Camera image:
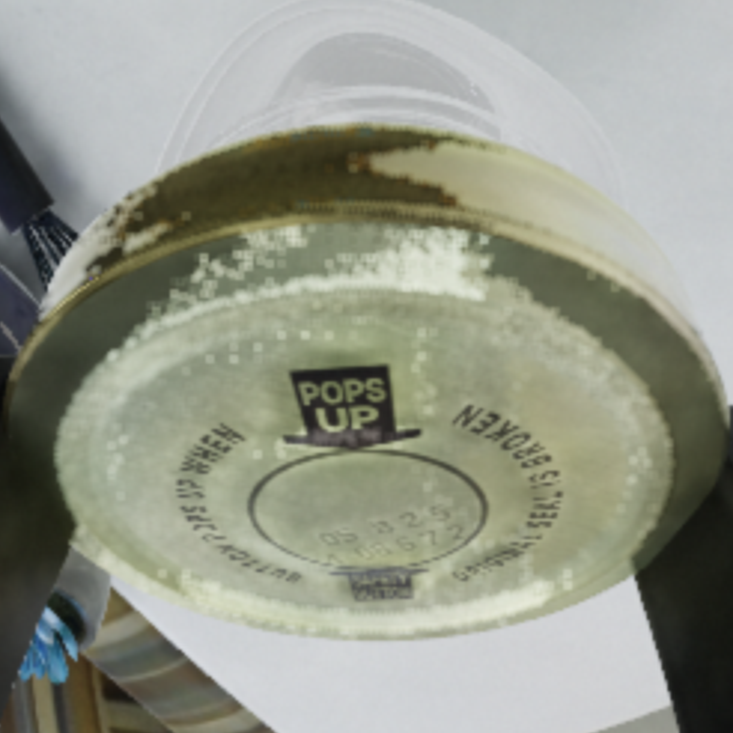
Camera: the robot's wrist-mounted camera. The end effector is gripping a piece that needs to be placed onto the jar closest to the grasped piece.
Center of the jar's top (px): [379, 365]
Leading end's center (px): [366, 428]
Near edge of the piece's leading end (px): [365, 117]
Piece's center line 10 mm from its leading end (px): [364, 516]
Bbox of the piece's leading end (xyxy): [37, 119, 696, 570]
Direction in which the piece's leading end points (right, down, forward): [0.08, -0.80, 0.60]
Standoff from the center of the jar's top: 13.1 mm
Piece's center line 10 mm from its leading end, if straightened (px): [363, 492]
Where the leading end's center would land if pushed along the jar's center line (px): [368, 365]
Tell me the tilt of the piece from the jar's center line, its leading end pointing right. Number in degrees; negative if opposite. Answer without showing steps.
-0.6
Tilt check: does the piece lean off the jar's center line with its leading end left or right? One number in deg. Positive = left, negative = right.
+0.6
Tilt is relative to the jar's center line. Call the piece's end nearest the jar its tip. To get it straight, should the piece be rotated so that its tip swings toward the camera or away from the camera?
Away from the camera
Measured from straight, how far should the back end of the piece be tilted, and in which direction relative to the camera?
19.1°, toward the camera
